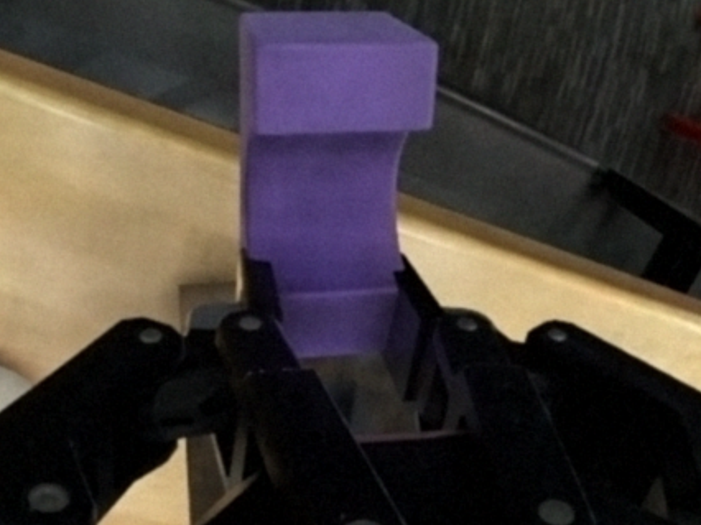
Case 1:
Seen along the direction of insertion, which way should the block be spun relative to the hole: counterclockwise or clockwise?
It should be spun counterclockwise.
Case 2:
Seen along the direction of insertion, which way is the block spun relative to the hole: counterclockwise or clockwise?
It's spun clockwise.
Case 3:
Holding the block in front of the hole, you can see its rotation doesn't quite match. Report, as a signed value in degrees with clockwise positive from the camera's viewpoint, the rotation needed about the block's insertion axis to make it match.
-2 degrees
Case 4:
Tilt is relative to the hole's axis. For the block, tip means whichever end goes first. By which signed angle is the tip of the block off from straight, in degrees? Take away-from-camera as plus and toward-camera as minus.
+2°
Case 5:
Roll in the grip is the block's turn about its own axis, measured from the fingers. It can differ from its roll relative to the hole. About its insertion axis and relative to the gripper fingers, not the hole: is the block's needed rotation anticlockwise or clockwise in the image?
clockwise
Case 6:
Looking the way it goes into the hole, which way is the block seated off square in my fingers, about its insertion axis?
Counterclockwise
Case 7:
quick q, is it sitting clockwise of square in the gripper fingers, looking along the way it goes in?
no
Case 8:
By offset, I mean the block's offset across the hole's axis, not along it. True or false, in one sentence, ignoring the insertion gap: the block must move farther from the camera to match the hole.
False, it must not move farther from the camera.
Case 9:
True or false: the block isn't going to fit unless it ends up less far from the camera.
True
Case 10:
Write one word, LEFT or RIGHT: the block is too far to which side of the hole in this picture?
RIGHT
